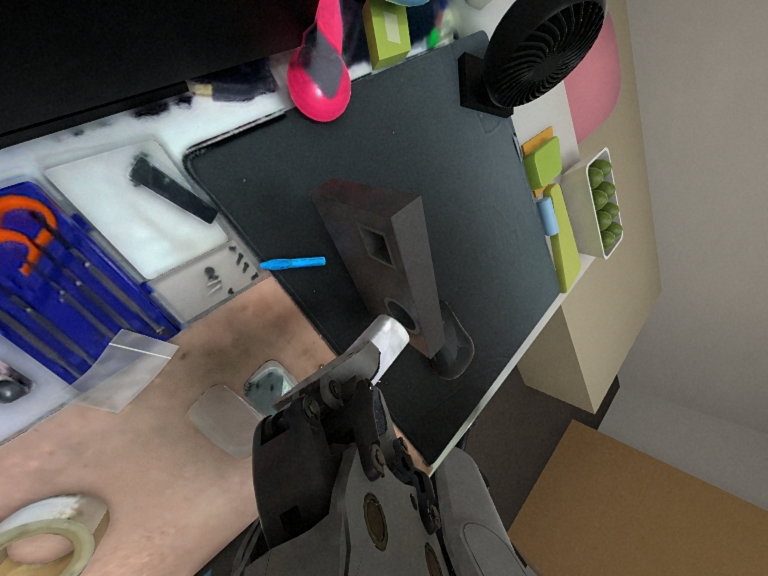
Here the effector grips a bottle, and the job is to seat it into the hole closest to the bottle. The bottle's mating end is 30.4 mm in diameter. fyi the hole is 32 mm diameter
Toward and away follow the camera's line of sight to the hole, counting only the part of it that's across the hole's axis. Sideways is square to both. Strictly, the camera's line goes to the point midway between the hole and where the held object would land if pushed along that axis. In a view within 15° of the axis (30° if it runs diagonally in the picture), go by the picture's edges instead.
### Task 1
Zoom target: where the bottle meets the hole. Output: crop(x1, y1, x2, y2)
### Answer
crop(330, 270, 430, 370)
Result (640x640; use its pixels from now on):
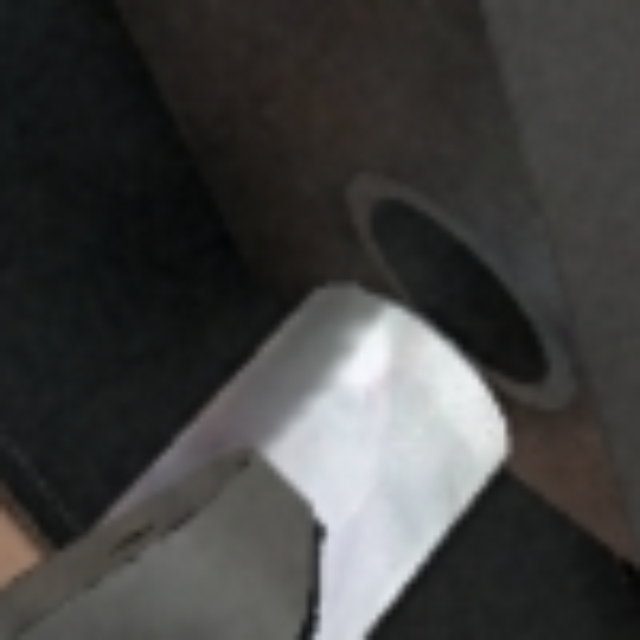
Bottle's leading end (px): (415,362)
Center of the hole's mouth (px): (455,293)
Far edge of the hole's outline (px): (429,319)
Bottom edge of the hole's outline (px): (543,385)
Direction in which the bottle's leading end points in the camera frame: [0.63, -0.62, 0.47]
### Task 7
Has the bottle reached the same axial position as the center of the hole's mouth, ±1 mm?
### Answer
No
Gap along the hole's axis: 11.4 mm
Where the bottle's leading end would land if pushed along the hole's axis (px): (478,301)
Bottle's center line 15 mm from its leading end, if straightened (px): (329,445)
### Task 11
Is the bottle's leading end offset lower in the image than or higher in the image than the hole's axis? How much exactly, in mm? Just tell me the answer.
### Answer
Lower, 2.8 mm
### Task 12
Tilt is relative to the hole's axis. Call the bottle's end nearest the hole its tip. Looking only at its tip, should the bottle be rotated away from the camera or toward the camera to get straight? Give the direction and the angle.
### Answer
Toward the camera, 7.8°
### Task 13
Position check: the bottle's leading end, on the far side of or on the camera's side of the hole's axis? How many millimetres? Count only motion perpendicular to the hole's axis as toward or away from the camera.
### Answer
Can't tell exactly from this view: probably between 8.0 mm to the camera's side and 3.0 mm to the far side. A closer look or another angle would help.
